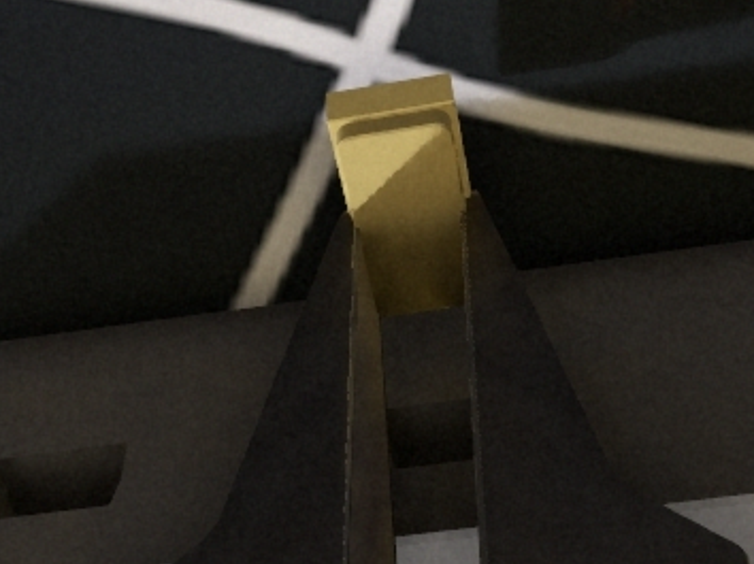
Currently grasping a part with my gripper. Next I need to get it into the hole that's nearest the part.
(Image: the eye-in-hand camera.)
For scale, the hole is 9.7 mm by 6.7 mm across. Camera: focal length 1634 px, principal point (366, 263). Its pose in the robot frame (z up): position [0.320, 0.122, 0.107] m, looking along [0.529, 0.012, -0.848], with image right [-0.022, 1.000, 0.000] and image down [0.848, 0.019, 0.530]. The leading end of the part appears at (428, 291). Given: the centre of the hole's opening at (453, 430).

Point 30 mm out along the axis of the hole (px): (385, 26)
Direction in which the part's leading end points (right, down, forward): [0.18, 0.74, 0.65]
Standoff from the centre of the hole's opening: 9.3 mm
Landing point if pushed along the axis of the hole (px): (446, 402)
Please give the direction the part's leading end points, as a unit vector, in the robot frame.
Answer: [0.97, 0.20, -0.16]
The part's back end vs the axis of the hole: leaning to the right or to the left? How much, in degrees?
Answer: Left, 2°
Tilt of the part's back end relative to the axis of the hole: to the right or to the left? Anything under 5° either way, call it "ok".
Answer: ok
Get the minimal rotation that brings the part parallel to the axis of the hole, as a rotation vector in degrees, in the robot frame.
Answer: [2, -9, -1]
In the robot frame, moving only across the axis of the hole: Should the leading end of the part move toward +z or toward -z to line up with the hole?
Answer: +z
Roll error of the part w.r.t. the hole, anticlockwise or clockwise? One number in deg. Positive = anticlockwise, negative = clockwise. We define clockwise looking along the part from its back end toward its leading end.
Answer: 0
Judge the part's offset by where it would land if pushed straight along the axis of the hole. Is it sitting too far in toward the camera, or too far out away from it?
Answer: Too far out away from it
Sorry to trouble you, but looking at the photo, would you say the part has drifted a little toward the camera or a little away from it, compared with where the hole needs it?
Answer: away
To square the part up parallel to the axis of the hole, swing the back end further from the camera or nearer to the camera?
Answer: Further
